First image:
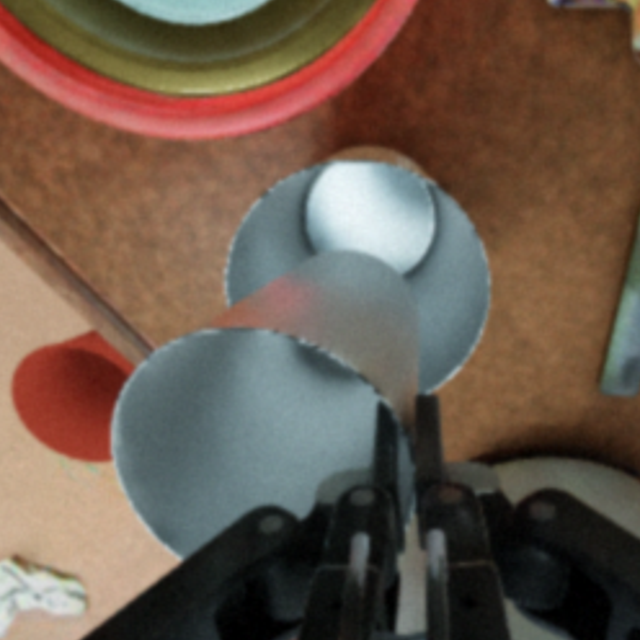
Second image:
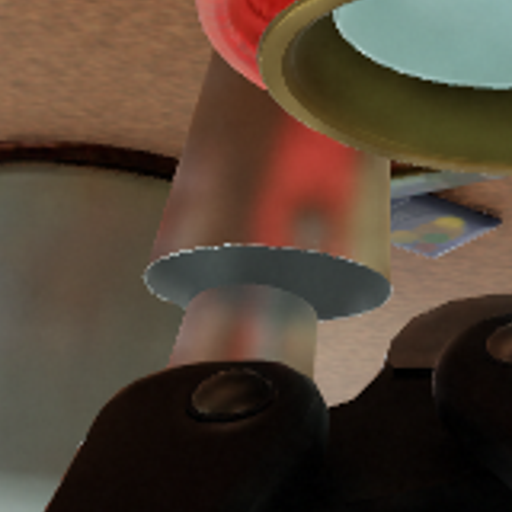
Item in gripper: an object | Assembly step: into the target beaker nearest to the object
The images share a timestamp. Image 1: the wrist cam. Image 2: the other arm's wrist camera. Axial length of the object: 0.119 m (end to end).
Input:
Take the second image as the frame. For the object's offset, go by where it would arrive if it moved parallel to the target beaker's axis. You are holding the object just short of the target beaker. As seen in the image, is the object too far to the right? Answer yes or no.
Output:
No

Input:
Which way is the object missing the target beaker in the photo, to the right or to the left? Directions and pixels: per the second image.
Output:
It's missing it to the left.

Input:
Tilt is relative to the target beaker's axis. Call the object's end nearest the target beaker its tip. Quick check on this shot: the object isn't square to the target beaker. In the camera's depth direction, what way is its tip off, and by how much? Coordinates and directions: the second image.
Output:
Away from the camera, 7°

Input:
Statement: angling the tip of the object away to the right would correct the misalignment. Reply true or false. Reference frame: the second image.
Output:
false

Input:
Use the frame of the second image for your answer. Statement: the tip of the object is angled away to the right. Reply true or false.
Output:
true
